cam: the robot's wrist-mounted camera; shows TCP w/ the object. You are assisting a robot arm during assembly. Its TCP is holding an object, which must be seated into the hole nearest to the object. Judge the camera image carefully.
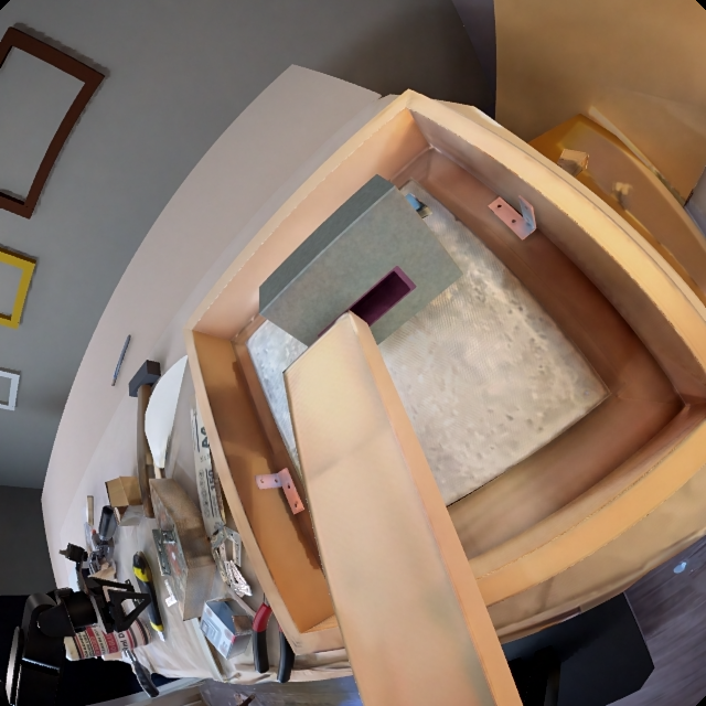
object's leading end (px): (323, 348)
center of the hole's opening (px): (366, 311)
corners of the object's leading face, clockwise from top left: (281, 371), (347, 308), (368, 324), (303, 381)
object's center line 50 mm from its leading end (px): (349, 432)
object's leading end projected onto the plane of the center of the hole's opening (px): (320, 335)
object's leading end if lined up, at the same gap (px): (372, 322)

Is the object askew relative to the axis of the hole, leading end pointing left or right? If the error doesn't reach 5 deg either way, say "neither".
neither

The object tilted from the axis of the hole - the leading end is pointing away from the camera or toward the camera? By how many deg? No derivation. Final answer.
toward, 3 deg

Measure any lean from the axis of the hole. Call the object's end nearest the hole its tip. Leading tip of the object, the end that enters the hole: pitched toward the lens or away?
Toward the lens

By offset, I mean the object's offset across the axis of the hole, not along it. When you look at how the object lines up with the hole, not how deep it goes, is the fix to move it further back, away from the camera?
No

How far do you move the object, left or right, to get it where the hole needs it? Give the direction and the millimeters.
26 mm right

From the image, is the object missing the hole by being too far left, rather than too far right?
Yes

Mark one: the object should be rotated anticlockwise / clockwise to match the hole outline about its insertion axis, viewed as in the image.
clockwise

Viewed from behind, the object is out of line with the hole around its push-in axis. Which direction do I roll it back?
Clockwise
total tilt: 3 deg
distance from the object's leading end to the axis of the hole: 27 mm
